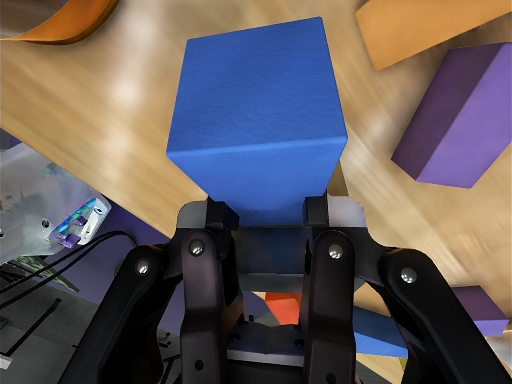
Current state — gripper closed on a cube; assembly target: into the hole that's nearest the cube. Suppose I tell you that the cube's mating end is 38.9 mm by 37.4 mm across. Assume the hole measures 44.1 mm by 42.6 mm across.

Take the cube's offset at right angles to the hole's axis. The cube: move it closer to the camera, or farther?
Farther
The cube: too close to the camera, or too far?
Too close
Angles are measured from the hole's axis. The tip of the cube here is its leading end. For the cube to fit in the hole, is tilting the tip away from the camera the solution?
No
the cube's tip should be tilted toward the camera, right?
yes
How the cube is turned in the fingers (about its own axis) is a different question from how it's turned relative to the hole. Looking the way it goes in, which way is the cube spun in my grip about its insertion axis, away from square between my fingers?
Counterclockwise
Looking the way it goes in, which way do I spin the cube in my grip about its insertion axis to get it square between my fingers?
Clockwise
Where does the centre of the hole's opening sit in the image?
(274, 195)
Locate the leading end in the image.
(272, 193)
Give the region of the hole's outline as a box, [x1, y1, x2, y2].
[236, 166, 314, 228]
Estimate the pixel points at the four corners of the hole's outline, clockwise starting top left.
(244, 170), (307, 166), (314, 227), (236, 228)
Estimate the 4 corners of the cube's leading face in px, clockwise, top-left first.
(242, 166), (302, 161), (309, 224), (240, 227)
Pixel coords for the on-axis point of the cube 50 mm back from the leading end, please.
(262, 141)
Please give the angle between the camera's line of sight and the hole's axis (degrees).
36°
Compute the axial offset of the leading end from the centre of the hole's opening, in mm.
5.5 mm
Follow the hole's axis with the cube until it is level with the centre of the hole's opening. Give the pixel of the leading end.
(273, 198)
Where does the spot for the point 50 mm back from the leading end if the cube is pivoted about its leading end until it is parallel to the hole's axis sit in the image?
(259, 116)
